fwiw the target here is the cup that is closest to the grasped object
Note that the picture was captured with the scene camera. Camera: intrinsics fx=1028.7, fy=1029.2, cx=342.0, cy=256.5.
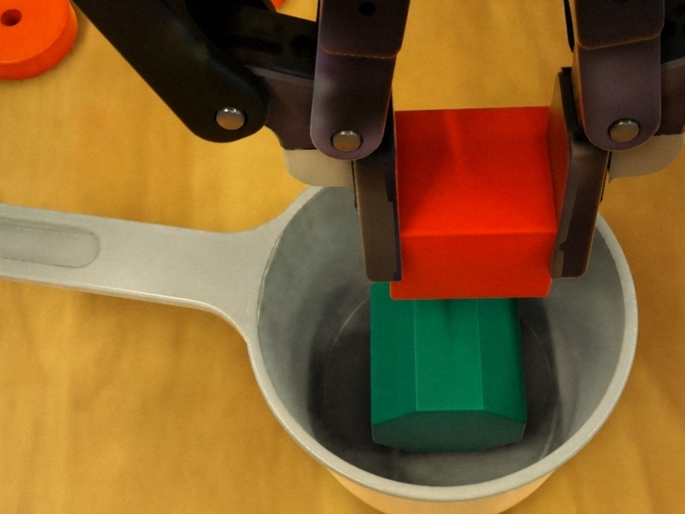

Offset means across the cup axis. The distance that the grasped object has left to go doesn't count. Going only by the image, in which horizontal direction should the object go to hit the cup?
Leftward
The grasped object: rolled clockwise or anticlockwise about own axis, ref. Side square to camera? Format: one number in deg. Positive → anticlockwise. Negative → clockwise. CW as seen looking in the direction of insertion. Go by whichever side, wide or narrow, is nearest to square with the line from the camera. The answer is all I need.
7
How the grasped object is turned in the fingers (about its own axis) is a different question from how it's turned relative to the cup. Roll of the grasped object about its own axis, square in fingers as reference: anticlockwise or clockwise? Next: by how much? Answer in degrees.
0°
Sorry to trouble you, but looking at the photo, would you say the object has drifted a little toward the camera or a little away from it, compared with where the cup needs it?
away
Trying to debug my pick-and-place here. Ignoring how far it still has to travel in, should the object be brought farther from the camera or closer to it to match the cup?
Closer
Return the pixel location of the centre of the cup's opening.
[437, 304]
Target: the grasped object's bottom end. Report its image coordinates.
[466, 241]
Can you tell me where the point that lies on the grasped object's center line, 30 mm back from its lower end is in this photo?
[472, 173]
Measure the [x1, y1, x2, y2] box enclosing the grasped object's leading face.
[389, 183, 549, 301]
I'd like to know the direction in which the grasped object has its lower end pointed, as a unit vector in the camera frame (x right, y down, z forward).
[0.07, 0.43, 0.90]
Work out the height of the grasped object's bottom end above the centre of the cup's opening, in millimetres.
7 mm
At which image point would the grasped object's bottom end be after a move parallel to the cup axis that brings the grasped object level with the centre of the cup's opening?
[466, 255]
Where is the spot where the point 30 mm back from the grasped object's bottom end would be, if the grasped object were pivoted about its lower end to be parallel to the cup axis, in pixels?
[469, 172]
